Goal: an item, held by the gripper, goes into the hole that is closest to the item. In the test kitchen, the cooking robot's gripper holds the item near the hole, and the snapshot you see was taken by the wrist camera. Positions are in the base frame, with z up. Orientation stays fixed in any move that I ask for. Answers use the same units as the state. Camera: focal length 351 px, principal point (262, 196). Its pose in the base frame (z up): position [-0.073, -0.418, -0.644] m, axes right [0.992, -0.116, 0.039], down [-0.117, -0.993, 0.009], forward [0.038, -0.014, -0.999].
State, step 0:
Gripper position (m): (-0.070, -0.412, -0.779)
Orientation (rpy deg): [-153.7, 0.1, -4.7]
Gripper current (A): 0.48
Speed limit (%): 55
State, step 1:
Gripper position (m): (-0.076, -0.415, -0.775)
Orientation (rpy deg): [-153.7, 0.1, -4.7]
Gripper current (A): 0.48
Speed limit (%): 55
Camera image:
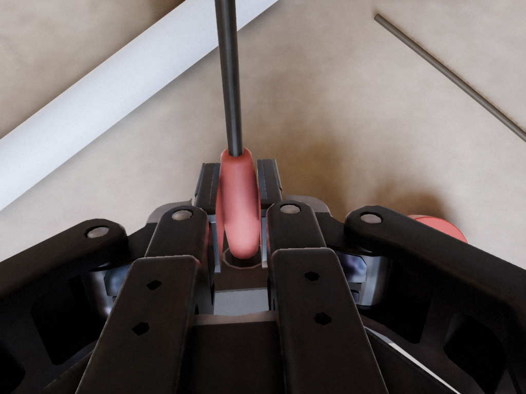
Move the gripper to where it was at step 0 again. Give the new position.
(-0.070, -0.412, -0.779)

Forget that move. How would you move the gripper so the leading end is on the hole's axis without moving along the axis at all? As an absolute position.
(-0.076, -0.415, -0.776)
